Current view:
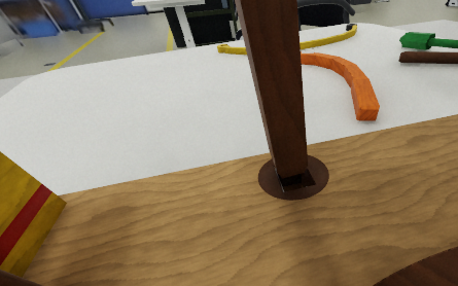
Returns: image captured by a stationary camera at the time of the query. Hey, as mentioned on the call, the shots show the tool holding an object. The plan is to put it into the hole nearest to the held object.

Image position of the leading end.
(288, 165)
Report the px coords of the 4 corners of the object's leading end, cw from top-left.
(273, 159), (295, 153), (306, 173), (280, 180)
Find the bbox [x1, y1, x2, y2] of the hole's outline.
[274, 159, 314, 191]
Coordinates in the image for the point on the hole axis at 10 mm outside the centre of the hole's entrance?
(292, 152)
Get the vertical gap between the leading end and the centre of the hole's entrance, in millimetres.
4.0 mm
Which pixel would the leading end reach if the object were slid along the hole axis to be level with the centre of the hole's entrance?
(289, 174)
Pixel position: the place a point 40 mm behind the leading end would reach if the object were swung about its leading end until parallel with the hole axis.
(280, 28)
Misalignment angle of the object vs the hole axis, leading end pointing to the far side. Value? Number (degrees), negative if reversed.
-0.1
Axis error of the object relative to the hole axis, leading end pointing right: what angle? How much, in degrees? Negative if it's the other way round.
+4.5
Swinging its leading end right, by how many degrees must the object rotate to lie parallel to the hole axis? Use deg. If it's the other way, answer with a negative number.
-4.5
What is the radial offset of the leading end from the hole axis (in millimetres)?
1.5 mm
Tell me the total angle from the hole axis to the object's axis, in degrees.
4.5 deg
